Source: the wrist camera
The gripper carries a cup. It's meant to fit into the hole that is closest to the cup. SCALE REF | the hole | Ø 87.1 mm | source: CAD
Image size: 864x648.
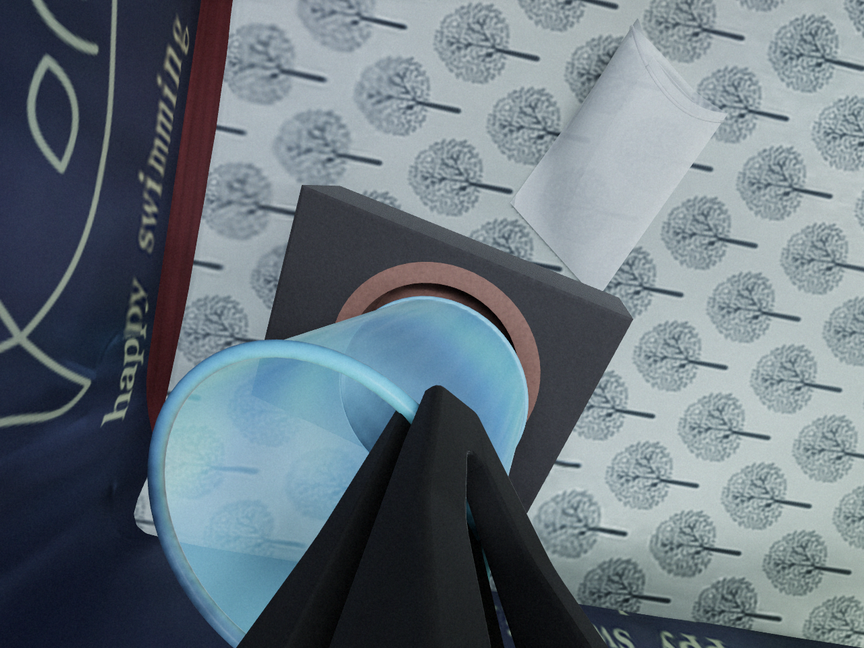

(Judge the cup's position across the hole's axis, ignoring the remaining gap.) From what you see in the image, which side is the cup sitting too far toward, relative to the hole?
The right
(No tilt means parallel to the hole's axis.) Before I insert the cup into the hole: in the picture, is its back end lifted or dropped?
Lifted
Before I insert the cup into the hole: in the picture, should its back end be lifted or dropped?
Dropped
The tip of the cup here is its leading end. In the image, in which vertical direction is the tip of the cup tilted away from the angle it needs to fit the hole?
Down
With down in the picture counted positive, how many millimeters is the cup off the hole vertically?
-1.2 mm
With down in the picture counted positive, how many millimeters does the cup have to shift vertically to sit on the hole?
1.2 mm
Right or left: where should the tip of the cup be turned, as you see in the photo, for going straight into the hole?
left
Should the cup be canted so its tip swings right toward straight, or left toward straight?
Left
